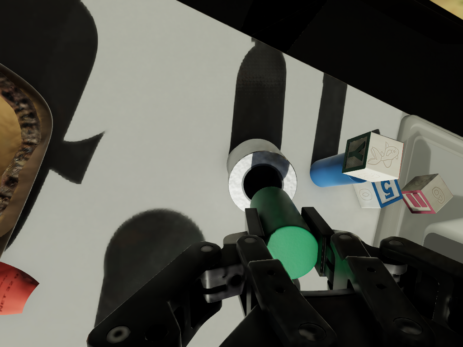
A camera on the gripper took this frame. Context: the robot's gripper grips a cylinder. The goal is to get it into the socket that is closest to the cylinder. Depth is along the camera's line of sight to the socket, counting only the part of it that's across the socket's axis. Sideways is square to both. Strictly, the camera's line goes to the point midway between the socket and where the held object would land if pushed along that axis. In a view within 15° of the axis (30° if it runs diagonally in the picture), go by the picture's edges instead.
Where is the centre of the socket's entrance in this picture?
(262, 184)
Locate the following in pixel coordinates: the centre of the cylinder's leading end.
(270, 206)
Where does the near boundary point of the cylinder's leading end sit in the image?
(263, 187)
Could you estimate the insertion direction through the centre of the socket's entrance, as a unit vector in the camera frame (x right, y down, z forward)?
[-0.01, -0.27, 0.96]
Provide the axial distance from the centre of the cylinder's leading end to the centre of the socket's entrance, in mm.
27.4
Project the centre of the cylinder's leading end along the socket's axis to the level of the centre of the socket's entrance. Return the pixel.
(265, 193)
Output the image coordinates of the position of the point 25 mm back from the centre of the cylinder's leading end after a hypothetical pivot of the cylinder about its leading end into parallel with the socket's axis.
(276, 222)
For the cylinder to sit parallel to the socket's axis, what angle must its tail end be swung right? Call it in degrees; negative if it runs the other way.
-1
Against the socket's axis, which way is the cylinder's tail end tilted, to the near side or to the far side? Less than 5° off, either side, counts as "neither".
neither
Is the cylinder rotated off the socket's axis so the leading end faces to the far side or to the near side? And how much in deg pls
1° to the far side
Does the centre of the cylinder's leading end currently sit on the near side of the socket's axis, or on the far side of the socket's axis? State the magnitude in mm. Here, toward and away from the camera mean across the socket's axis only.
7.4 mm to the far side
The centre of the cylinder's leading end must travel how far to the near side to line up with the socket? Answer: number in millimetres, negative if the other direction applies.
+7.4
